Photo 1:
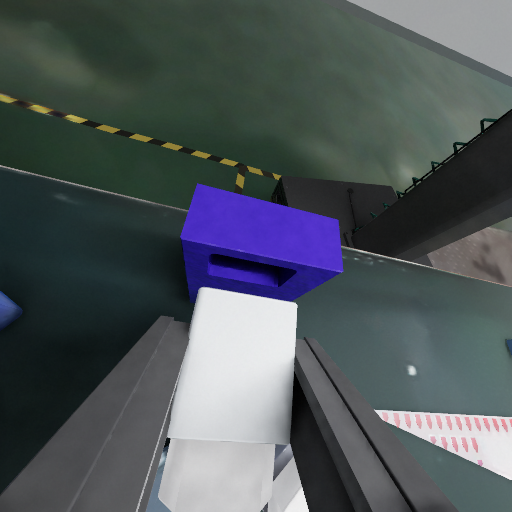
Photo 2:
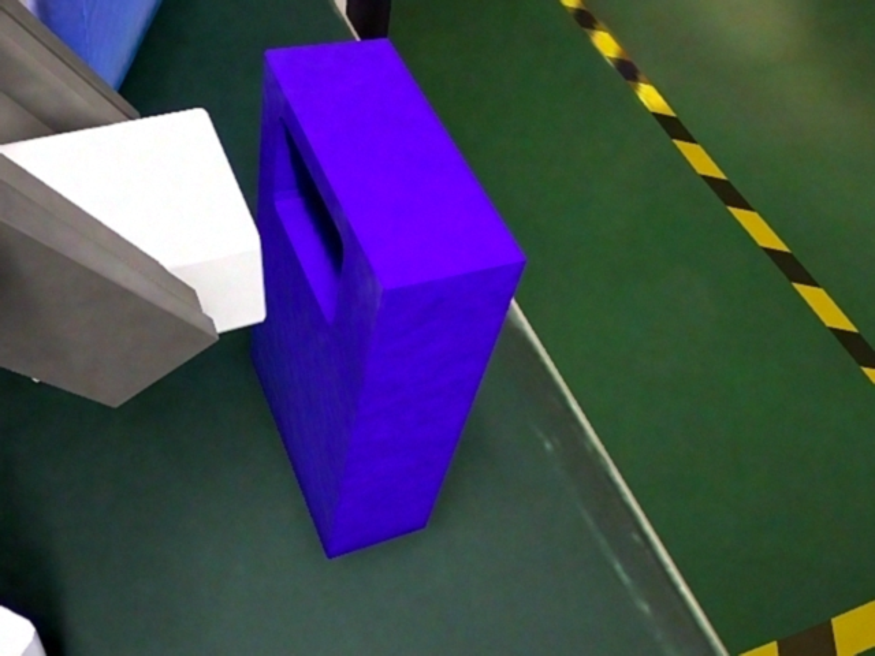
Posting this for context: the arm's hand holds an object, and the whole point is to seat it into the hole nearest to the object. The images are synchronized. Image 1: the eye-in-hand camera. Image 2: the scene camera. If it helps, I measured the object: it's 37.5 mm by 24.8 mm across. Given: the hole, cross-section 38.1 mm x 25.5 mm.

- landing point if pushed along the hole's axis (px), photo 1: (249, 268)
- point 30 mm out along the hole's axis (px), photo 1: (240, 342)
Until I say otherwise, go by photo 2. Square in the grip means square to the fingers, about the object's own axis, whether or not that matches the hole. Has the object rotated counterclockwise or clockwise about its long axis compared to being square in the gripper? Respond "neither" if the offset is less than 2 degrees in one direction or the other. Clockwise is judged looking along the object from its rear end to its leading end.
neither
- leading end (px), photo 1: (245, 299)
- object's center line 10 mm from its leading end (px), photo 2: (183, 225)
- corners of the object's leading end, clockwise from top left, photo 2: (203, 101), (261, 237), (268, 326), (215, 194)
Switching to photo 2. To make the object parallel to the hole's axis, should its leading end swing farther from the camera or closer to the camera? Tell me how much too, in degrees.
3.9 degrees farther
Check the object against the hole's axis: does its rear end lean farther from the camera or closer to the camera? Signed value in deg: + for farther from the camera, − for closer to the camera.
+3.9
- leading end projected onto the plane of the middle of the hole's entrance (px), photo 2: (305, 202)
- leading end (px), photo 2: (235, 213)
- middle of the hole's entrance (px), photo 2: (305, 221)
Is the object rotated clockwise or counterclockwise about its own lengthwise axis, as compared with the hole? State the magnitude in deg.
0.5 degrees counterclockwise
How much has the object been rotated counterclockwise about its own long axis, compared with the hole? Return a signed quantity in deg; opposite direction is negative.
+0.5
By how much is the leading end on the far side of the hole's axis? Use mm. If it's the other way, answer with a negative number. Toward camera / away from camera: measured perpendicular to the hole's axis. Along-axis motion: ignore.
-3
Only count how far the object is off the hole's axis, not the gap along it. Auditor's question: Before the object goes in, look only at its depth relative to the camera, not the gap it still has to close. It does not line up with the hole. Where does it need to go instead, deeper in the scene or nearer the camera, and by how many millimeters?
Deeper in the scene, 3 mm
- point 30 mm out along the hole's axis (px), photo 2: (153, 247)
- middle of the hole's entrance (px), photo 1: (249, 272)
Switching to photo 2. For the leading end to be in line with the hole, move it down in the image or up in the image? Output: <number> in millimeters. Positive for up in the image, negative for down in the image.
-4
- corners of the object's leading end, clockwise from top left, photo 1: (199, 285), (300, 302), (278, 309), (200, 296)
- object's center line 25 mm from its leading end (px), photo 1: (235, 367)
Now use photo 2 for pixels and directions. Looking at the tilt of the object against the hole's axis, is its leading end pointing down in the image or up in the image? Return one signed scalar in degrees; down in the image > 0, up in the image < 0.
-3.3
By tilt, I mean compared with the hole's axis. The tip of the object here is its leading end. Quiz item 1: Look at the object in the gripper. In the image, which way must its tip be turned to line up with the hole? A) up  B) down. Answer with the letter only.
B
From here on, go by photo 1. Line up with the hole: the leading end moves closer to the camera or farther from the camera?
farther
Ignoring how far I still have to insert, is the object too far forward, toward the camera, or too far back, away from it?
It's too far forward.
